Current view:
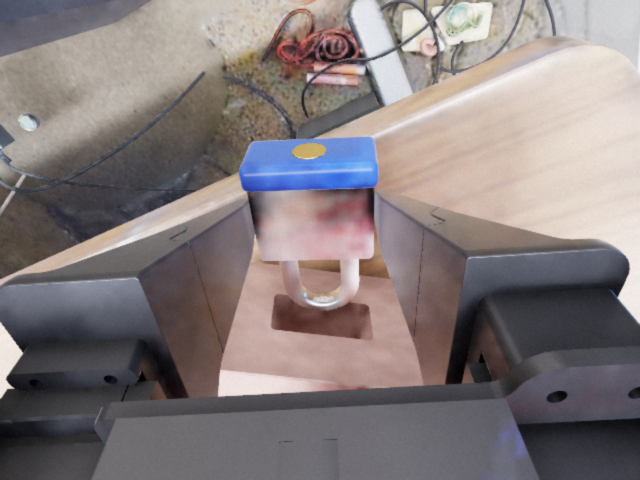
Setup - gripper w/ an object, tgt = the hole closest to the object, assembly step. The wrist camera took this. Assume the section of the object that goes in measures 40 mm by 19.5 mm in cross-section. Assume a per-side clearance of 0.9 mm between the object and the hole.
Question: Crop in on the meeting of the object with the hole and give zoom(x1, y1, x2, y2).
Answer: zoom(160, 60, 490, 390)
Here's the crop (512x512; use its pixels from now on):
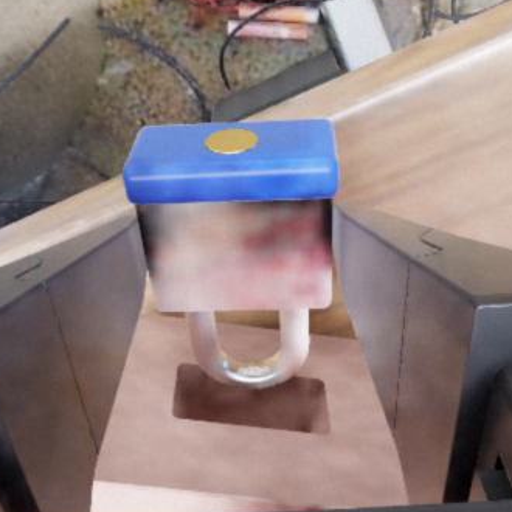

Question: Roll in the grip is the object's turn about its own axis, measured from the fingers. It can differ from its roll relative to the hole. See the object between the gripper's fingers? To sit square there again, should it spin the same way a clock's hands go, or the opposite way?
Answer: It should spin the opposite way to a clock's hands, by 4°.

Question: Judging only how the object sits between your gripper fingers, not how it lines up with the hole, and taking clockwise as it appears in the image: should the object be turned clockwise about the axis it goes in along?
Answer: No

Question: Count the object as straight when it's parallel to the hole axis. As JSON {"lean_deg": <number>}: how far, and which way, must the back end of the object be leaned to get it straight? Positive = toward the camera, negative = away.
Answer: {"lean_deg": -6}

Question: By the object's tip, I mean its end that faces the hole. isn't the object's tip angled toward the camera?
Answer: no

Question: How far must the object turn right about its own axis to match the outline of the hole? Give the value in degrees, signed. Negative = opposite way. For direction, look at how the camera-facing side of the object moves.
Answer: 2

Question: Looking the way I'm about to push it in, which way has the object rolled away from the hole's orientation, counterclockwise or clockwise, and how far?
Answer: Clockwise, 2°.

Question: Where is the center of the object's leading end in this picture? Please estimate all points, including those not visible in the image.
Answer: (253, 384)

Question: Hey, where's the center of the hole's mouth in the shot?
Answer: (251, 397)

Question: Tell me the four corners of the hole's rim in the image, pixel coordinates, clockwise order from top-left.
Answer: (178, 362), (323, 379), (331, 435), (170, 417)

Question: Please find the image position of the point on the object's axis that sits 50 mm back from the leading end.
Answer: (239, 227)

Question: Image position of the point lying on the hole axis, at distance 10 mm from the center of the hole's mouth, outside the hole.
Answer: (257, 369)

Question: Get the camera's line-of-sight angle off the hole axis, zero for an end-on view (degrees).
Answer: 47°

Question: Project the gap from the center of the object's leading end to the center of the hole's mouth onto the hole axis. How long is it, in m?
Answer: 0.004 m

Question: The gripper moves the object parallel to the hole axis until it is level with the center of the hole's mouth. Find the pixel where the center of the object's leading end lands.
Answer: (250, 395)

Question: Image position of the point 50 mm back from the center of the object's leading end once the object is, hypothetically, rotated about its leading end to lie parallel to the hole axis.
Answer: (287, 221)
